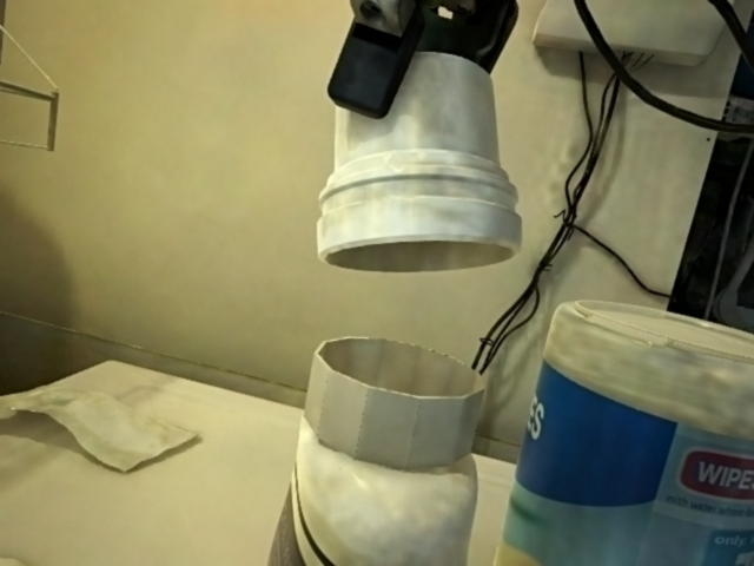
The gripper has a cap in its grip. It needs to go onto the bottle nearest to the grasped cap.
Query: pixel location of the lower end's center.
(417, 259)
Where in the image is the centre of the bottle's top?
(399, 363)
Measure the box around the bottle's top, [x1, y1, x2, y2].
[316, 336, 484, 398]
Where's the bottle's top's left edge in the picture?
(316, 345)
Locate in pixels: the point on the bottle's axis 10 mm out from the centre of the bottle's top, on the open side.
(404, 337)
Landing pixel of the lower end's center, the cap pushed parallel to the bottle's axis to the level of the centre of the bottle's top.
(396, 364)
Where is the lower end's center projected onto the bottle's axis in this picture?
(420, 258)
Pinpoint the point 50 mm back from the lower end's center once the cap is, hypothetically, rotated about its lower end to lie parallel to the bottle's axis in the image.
(445, 118)
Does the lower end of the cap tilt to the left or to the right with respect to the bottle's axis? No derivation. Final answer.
Right
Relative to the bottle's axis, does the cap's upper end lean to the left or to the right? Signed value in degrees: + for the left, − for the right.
13
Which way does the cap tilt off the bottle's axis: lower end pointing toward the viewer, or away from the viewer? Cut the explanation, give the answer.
Toward
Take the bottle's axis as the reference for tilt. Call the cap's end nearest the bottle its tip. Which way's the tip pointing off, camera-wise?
Toward the camera.
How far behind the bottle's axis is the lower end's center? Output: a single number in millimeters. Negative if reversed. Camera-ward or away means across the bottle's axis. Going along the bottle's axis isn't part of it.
-3
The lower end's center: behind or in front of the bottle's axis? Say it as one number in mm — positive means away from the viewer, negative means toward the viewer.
-3
